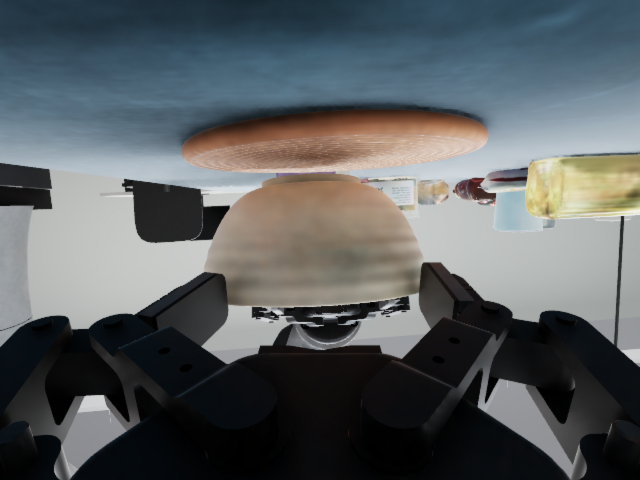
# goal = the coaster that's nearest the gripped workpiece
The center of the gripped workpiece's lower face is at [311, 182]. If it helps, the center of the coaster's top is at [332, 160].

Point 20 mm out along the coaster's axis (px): [333, 196]
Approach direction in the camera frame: [-0.05, -0.99, -0.12]
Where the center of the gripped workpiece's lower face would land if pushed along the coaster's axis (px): [310, 160]
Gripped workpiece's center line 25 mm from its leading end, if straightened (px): [313, 228]

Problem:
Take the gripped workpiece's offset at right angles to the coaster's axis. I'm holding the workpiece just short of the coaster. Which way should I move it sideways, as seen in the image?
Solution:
Right.

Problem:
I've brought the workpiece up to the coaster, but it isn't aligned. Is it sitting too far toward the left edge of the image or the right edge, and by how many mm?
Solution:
The left edge, 12 mm

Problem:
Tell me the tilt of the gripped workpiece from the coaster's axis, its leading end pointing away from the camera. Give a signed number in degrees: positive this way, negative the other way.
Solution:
6.7

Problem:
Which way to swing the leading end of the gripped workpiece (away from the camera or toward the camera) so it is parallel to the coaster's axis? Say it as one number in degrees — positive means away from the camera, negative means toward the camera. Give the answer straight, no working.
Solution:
-6.7

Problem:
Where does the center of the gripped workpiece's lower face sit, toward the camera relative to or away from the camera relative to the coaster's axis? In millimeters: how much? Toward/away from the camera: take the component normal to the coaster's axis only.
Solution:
Unclear from this view: somewhere between 21 mm toward and 1 mm toward. I'd look again from closer, or from another side.
